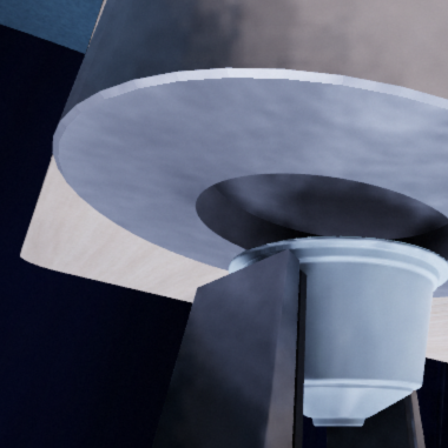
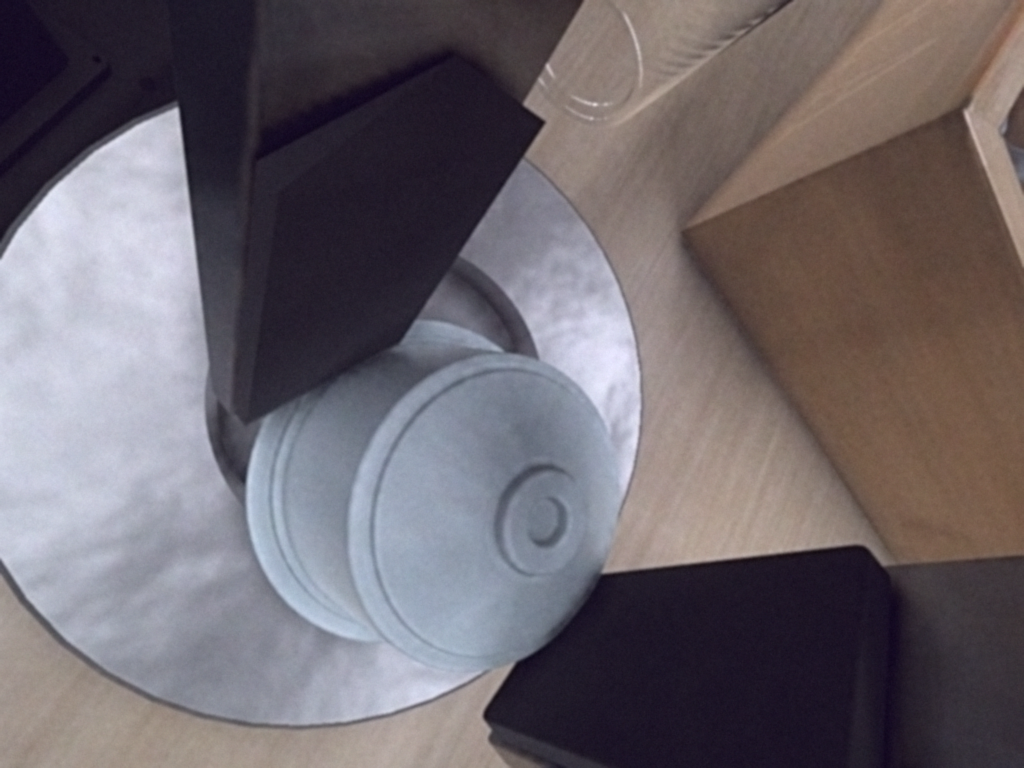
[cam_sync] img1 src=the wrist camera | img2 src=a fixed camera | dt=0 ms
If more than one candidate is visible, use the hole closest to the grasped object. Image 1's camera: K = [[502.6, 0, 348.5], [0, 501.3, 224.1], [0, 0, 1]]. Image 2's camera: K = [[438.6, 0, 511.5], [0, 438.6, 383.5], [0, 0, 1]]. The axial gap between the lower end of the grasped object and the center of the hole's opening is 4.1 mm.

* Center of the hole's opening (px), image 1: (328,234)
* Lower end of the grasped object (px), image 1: (340,270)
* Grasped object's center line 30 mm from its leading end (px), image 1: (338,396)
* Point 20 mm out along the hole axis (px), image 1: (315,321)
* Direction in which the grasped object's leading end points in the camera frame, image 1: [0.00, -0.93, 0.37]
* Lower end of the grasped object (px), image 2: (425,474)
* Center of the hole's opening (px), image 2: (401,398)
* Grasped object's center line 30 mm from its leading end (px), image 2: (517,510)
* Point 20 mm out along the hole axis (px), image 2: (428,400)
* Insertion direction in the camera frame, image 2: [-0.42, 0.02, 0.91]
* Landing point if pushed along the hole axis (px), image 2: (420,471)
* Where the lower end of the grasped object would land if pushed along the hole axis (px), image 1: (342,254)
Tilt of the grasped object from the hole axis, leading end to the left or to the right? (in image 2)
Left
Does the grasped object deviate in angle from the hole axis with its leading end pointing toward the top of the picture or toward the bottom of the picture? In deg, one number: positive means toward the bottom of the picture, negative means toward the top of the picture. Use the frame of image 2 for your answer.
1
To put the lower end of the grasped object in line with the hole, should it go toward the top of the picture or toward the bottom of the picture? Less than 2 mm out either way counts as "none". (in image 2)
Up
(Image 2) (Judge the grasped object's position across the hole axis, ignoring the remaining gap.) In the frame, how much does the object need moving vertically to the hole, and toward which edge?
13.4 mm, toward the top edge
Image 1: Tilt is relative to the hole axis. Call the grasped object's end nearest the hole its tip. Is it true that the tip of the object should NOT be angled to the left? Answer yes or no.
yes
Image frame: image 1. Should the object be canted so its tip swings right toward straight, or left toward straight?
Right
